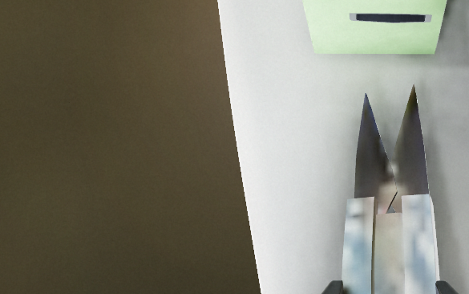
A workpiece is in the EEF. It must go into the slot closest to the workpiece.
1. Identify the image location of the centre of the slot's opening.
[390, 18]
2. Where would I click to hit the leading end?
[390, 88]
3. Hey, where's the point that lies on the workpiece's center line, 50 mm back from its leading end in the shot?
[392, 232]
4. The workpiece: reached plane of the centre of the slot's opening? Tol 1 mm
no
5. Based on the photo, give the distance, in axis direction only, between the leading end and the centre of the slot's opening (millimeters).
24 mm
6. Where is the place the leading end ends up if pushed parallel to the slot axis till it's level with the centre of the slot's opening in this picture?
[389, 27]
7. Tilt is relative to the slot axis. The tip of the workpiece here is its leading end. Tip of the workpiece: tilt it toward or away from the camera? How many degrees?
Toward, 9°
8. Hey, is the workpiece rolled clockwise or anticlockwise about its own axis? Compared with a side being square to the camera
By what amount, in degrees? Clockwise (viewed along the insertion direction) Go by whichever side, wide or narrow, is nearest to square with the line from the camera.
anticlockwise, 11 deg
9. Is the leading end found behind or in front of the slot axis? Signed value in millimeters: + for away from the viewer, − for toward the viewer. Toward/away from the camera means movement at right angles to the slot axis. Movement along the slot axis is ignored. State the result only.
5
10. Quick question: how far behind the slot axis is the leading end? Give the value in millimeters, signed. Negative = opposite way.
5
